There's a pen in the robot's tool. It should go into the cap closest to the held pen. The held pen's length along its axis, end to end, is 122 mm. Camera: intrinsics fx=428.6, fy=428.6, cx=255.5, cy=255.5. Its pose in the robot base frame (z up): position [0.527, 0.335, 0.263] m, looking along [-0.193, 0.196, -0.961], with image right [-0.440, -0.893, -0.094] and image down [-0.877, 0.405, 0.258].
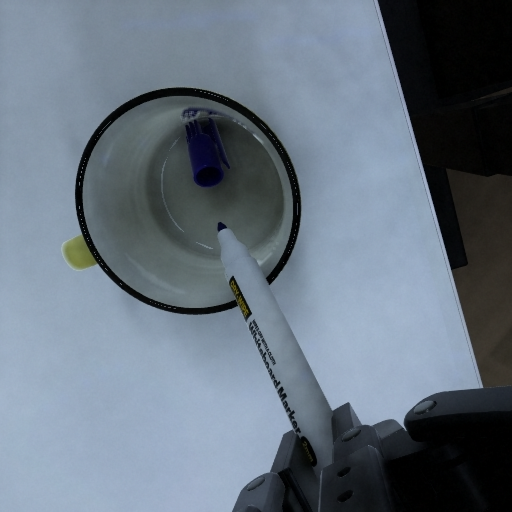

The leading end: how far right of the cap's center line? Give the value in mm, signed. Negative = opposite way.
-0.5
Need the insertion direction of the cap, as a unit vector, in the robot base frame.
[0.69, 0.00, -0.73]
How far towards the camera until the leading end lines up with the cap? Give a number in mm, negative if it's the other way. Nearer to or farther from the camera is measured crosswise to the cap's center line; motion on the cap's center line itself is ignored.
-1.9
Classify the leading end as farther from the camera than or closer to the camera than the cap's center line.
closer
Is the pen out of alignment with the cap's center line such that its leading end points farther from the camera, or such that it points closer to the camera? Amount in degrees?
farther, 2 degrees
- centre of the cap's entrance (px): (208, 176)
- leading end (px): (219, 222)
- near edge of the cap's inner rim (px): (206, 167)
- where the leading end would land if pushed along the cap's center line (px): (207, 174)
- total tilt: 9 degrees
